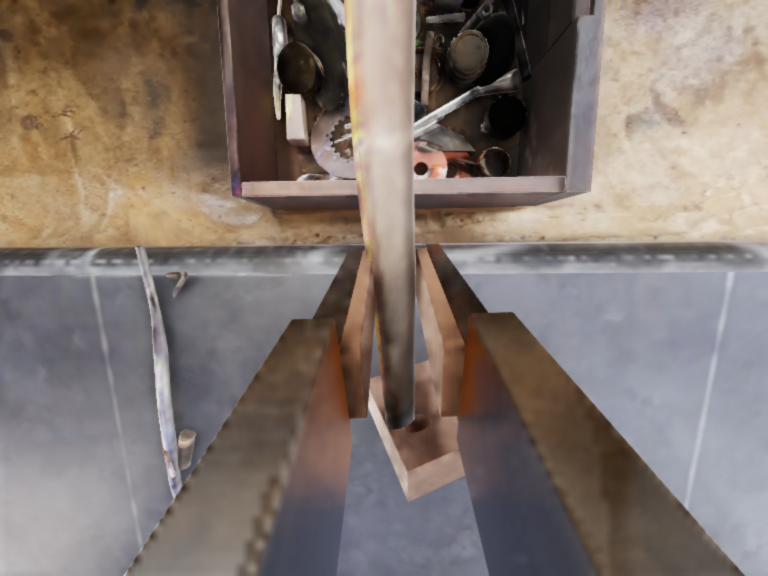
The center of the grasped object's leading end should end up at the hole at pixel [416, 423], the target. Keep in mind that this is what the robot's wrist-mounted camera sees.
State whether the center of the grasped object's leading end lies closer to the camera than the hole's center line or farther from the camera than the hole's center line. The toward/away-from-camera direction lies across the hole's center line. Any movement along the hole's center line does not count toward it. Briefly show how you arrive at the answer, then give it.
Leading end at [400, 424], hole at [416, 423]
Gap along the axis ≈ 18.8 mm
Pushed straight in, it lands at [401, 457]
Its miss has a component of 34.5 px closer to the camera
Scale that way ≈ 2.19 px/mm
Offset = 34.5 / 2.19 = 15.8 mm
Answer: closer

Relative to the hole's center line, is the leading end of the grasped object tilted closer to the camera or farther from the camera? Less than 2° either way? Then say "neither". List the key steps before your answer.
Leading end at [400, 424]
50 mm back along its center line: [396, 300]
If it were straight, that would be at [395, 304]
The difference has a component of 4.2 px farther from the camera
At about 1.65 px/mm, that's 4.2 / 1.65 = 2.5 mm
Its tail end leans asin(2.5 / 50) = 3° that way, so its leading end points closer to the camera
Answer: closer

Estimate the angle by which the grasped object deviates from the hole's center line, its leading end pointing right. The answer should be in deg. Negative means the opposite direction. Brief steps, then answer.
Leading end at [400, 424]
50 mm back along its center line: [396, 300]
If it were straight, that would be at [395, 304]
The difference has a component of 0.7 px right
At about 3.43 px/mm, that's 0.7 / 3.43 = 0.2 mm
Its tail end leans asin(0.2 / 50) = 0° that way
Answer: 0

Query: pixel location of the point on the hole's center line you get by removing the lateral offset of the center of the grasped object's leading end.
[416, 391]
